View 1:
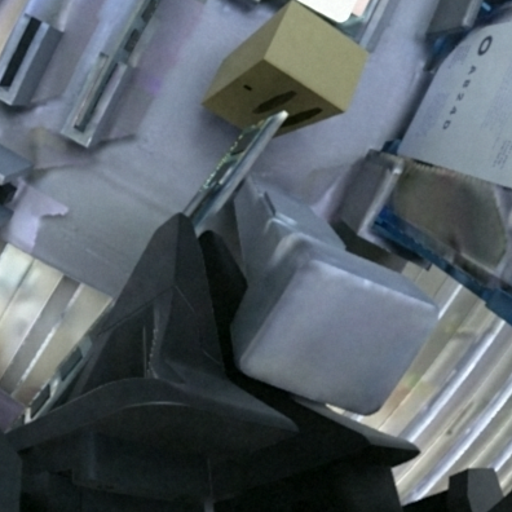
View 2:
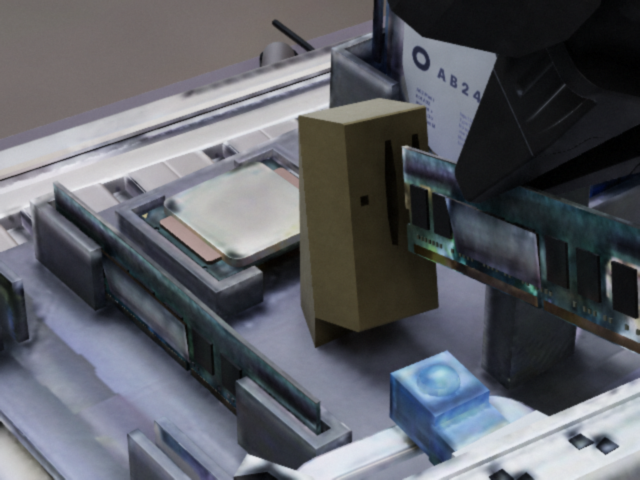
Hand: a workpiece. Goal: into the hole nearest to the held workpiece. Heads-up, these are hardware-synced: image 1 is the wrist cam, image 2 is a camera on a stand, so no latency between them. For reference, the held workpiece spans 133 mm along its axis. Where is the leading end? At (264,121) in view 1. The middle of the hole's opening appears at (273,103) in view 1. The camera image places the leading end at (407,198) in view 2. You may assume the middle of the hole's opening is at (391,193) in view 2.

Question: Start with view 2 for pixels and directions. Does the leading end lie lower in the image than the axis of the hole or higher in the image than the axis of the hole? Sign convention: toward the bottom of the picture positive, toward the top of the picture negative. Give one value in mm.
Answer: 0.3
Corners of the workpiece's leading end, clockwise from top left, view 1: (244,128), (284,110), (287,114), (247,131)
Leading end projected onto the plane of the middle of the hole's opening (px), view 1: (272,103)
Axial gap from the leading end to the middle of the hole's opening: 6.9 mm

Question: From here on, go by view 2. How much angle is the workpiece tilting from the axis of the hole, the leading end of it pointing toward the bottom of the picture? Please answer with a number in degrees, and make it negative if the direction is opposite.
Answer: -4.2
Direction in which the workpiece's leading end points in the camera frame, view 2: [-0.42, -0.20, 0.89]
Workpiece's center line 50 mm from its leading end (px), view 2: (496,233)
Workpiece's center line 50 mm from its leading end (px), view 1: (168,247)

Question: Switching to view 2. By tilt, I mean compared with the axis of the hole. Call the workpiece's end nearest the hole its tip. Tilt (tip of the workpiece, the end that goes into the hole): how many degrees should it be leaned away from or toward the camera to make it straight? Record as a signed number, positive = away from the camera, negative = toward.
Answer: -10.5°

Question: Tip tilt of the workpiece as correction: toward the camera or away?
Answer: As correction, the tip should be tilted 10.5° toward the camera.
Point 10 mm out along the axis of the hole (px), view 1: (260,129)
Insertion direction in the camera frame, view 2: [-0.59, -0.16, 0.79]
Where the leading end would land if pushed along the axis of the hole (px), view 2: (392,195)
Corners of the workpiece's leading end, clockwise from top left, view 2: (401,146), (406,145), (412,250), (408,250)
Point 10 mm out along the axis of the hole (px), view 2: (413,198)

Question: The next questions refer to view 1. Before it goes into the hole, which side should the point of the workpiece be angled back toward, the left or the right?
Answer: It should be angled back toward the left.

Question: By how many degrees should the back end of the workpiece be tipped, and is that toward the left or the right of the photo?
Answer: 10.8°, toward the right.

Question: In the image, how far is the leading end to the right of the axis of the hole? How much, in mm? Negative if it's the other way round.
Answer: 0.0
